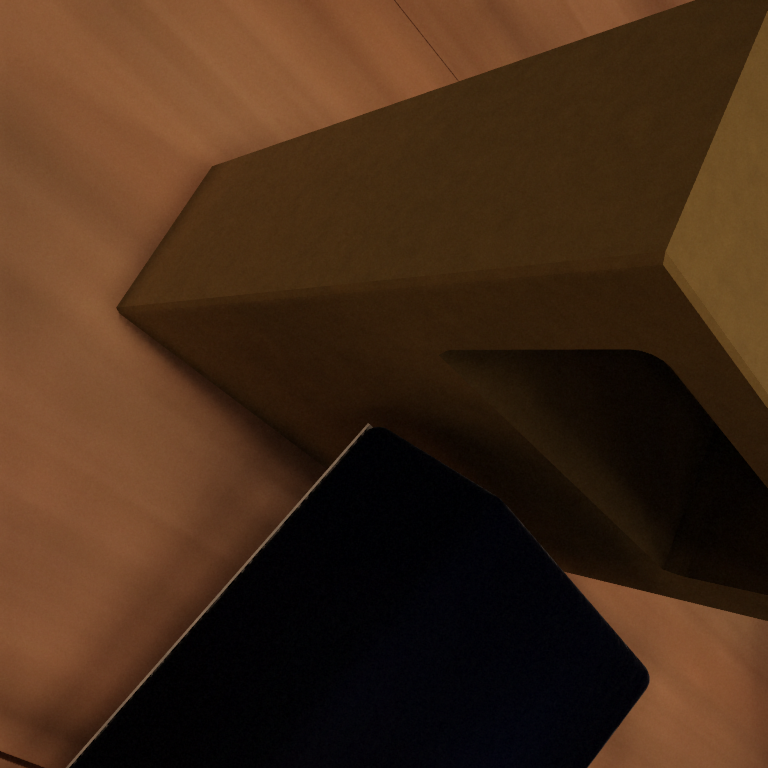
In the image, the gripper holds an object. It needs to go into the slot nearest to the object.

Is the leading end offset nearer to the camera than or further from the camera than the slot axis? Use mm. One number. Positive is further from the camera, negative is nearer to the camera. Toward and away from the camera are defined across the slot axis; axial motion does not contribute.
26.3
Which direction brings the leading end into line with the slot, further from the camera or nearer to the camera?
nearer
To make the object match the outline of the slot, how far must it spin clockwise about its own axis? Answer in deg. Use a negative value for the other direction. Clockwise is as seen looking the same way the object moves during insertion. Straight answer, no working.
-7.7
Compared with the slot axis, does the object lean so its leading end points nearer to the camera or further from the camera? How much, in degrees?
6.2° nearer
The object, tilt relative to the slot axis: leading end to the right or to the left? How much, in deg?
15.5° right
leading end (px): x=526, y=553
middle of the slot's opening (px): x=662, y=490
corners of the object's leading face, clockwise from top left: x=377, y=414, x=504, y=496, x=659, y=677, x=540, y=590
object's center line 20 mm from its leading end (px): x=440, y=660
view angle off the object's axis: 83.5°
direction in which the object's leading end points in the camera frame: [0.65, -0.74, 0.16]
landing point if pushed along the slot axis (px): x=545, y=509
